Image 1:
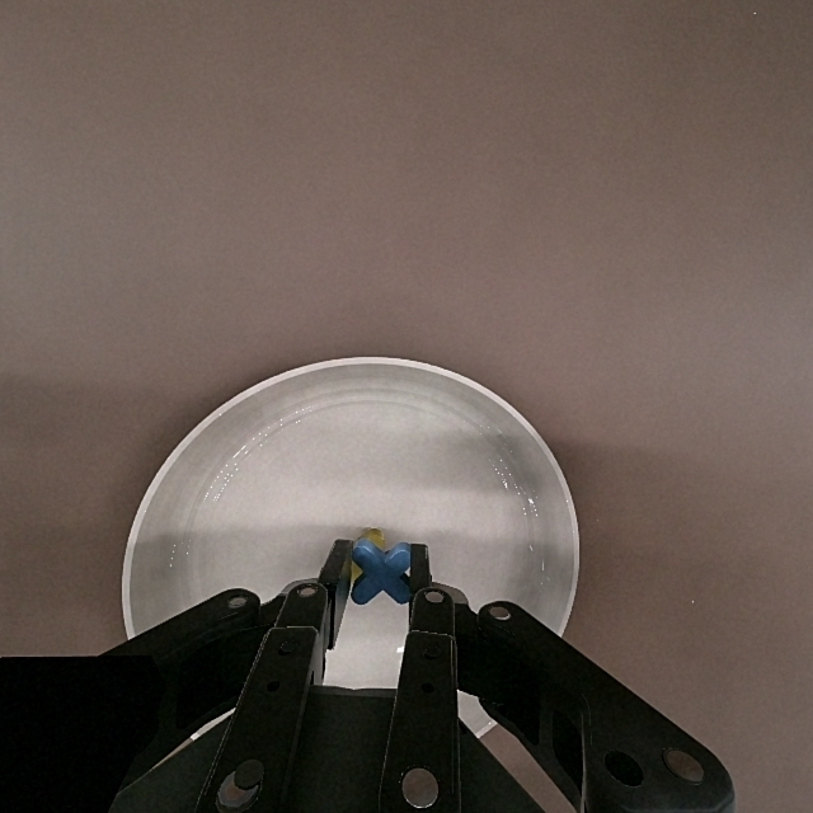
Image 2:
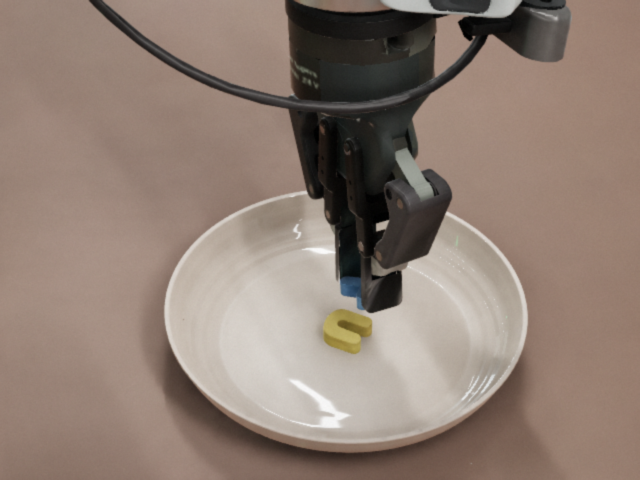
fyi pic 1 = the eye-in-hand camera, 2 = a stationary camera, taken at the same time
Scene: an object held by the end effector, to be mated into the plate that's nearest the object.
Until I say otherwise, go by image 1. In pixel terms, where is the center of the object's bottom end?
(383, 566)
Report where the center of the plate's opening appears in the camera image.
(373, 583)
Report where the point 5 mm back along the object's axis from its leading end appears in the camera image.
(382, 572)
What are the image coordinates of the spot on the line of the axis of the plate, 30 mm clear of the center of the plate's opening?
(379, 631)
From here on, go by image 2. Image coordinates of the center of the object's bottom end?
(368, 295)
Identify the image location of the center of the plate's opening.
(346, 308)
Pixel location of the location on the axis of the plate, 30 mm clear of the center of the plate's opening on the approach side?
(347, 268)
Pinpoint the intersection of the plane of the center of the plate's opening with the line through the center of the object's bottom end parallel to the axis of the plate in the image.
(368, 305)
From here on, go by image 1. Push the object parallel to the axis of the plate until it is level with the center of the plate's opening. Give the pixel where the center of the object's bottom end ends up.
(381, 557)
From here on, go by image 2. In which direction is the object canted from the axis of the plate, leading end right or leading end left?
Right
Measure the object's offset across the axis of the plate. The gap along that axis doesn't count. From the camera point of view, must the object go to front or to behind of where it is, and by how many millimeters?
To front, 3.1 mm
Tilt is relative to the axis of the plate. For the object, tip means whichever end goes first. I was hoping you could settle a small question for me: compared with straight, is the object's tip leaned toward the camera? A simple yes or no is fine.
Yes
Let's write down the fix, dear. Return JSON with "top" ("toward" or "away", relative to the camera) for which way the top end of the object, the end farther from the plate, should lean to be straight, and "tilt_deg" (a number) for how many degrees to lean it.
{"top": "toward", "tilt_deg": 9}
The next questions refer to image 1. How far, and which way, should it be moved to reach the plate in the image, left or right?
5.3 mm left
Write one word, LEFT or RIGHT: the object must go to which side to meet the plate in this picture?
LEFT
